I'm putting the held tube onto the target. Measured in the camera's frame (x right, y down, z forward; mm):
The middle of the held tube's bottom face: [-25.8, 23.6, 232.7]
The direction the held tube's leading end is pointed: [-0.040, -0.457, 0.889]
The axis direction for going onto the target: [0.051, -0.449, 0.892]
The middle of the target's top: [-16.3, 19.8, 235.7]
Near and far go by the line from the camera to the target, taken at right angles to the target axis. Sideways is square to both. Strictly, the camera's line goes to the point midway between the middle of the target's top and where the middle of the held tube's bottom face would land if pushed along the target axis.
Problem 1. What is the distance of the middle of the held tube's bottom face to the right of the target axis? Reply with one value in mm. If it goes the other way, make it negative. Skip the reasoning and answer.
-8.4
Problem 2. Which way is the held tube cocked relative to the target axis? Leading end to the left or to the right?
left
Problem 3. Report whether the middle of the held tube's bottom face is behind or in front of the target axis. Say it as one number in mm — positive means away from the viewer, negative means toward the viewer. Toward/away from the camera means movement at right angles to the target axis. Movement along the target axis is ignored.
4.2
